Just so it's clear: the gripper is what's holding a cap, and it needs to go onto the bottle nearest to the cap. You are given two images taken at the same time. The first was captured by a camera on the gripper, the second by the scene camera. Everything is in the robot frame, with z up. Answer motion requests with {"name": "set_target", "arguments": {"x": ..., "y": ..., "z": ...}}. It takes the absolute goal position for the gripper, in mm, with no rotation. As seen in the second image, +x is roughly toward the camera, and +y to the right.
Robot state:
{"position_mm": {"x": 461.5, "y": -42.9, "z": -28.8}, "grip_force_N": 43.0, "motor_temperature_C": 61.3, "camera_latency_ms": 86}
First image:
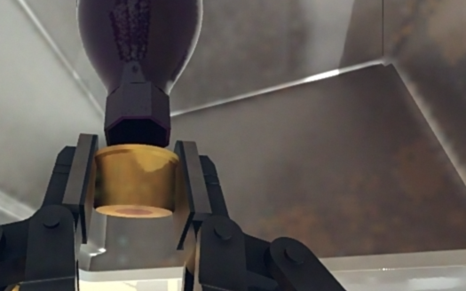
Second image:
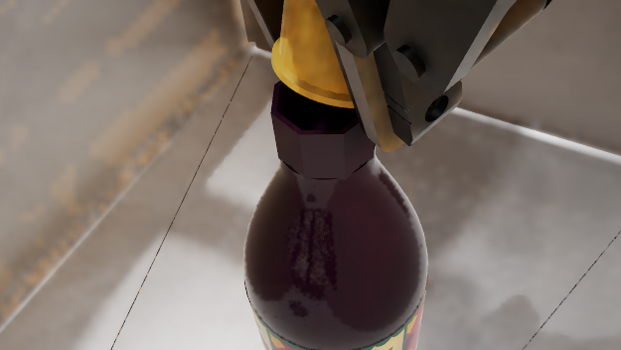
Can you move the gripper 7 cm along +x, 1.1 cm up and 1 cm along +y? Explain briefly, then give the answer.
Now at {"x": 461.5, "y": -42.9, "z": -28.8}
Move by {"x": 70.0, "y": 10.0, "z": 11.0}
x: 461.5 + 70.0 = 531.5
y: -42.9 + 10.0 = -32.9
z: -28.8 + 11.0 = -17.8
Final answer: {"name": "set_target", "arguments": {"x": 531.5, "y": -32.9, "z": -17.8}}
